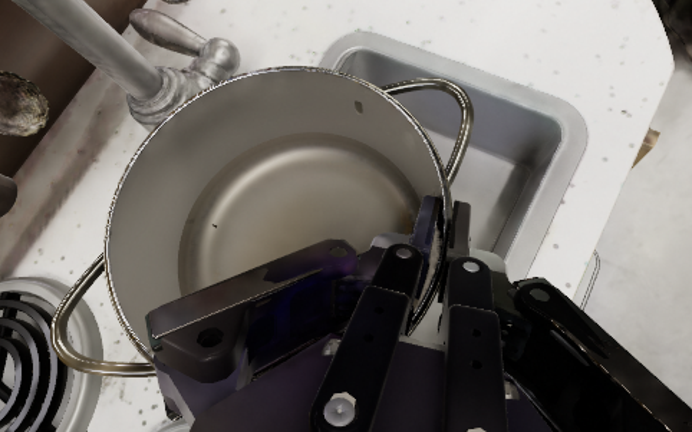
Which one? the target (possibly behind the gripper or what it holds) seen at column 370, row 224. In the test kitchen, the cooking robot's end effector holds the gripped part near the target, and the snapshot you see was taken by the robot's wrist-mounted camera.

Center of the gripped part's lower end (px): (308, 254)
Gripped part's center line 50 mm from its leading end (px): (281, 222)
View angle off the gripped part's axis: 19°
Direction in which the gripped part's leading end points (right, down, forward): [0.10, 0.35, 0.93]
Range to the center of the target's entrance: 28.2 cm
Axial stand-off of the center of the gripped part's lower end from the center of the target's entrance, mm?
Hard to tell from this far: probably 45 to 74 mm. A closer look would settle it.
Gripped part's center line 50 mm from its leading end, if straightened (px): (272, 227)
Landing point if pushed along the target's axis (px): (334, 273)
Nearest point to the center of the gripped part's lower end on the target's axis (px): (352, 195)
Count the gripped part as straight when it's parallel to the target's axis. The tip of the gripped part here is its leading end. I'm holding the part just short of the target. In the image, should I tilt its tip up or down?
Up
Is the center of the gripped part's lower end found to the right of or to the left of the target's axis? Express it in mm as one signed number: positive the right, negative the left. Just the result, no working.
-21.8
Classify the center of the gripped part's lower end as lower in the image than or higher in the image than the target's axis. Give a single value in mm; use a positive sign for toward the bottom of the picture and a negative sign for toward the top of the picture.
29.4
